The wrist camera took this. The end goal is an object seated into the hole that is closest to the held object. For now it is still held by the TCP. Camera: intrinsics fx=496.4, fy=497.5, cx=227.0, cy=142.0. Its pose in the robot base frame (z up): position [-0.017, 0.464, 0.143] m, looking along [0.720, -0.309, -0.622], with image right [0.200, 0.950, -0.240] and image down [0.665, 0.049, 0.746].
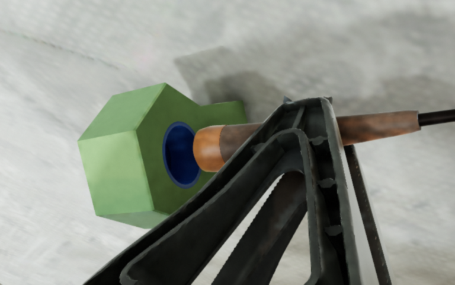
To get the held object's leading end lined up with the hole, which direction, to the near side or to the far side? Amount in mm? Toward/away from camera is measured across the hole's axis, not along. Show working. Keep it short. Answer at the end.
Leading end at (200, 150), hole at (183, 154)
Gap along the axis ≈ 7.6 mm
Pushed straight in, it lands at (179, 154)
Its miss has a component of 3.5 px to the near side
Scale that way ≈ 1.88 px/mm
Offset = 3.5 / 1.88 = 1.9 mm
Answer: 1.9 mm to the far side
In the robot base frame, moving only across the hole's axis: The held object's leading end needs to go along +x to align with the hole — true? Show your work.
Move toward the bottom of the picture ≈ 0.4 mm, along [0.68, 0.20, 0.71]
Move to the far side ≈ 1.8 mm, along [0.68, 0.19, -0.71]
x: 0.4 × 0.68 + 1.8 × 0.68 = 1.5 mm
Answer: yes
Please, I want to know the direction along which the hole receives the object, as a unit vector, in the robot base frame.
[0.28, -0.96, 0.00]
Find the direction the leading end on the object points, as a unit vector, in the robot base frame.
[0.27, -0.96, -0.01]
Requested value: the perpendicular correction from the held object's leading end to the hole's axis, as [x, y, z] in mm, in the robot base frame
[1.5, 0.4, -1.0]
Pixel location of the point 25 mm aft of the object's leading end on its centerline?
(276, 140)
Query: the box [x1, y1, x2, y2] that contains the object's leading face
[188, 130, 211, 170]
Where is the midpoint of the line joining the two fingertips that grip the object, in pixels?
(317, 124)
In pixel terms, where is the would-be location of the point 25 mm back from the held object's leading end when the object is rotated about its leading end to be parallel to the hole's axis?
(276, 139)
